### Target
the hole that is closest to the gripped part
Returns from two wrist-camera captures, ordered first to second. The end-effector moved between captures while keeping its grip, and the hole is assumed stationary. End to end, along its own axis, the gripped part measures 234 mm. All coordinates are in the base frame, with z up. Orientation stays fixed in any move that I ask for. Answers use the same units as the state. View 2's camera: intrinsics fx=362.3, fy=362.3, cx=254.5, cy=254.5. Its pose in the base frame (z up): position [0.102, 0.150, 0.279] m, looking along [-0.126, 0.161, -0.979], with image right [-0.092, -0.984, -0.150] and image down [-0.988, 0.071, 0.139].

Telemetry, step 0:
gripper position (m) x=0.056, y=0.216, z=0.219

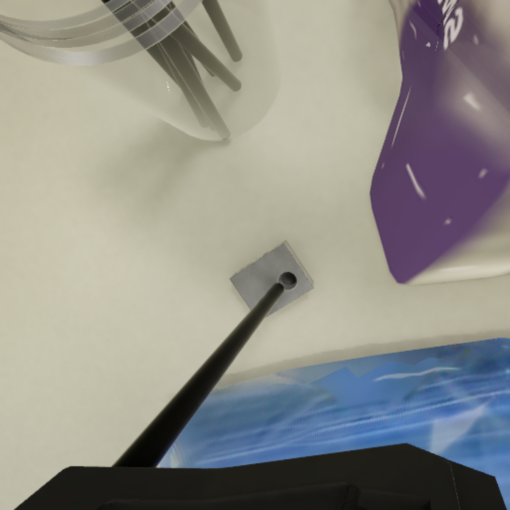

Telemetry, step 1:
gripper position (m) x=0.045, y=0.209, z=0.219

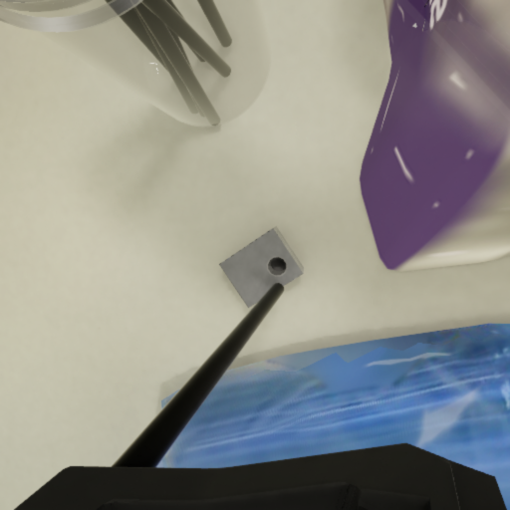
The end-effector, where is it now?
x=0.045, y=0.209, z=0.219

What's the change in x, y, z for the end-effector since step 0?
x=-0.011, y=-0.007, z=0.000
